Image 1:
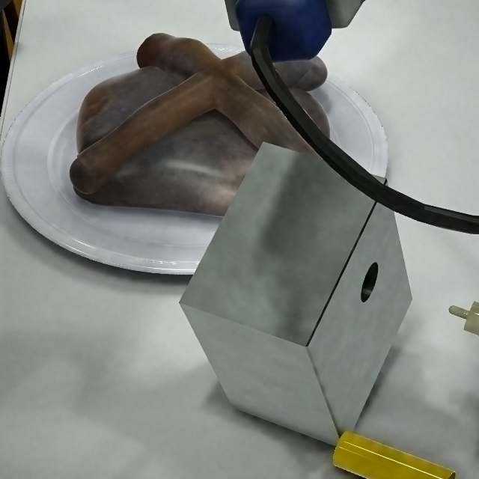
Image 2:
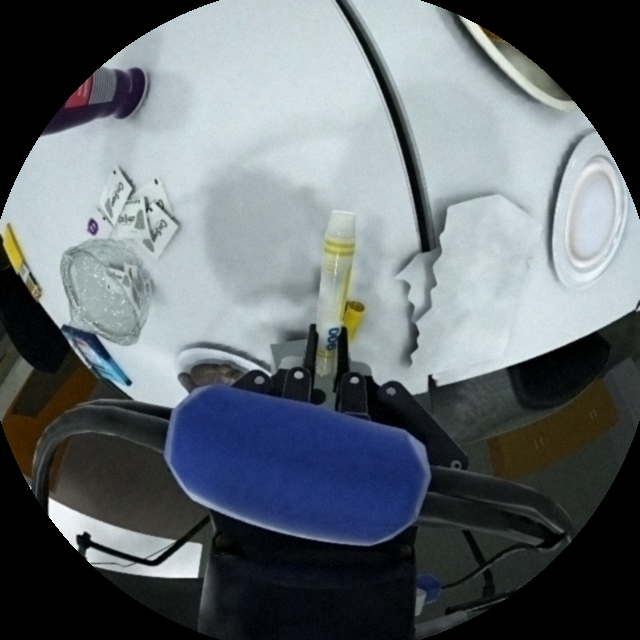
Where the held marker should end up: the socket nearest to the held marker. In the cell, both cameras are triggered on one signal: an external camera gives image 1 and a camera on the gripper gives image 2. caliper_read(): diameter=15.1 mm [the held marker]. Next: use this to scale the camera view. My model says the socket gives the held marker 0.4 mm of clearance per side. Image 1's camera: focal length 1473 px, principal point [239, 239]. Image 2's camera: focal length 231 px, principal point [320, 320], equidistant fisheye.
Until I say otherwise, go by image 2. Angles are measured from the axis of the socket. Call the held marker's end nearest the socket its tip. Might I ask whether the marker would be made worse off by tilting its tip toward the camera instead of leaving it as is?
Yes

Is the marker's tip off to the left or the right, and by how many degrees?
The right, 5°

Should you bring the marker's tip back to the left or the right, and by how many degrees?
The left, 5°

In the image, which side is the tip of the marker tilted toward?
Right
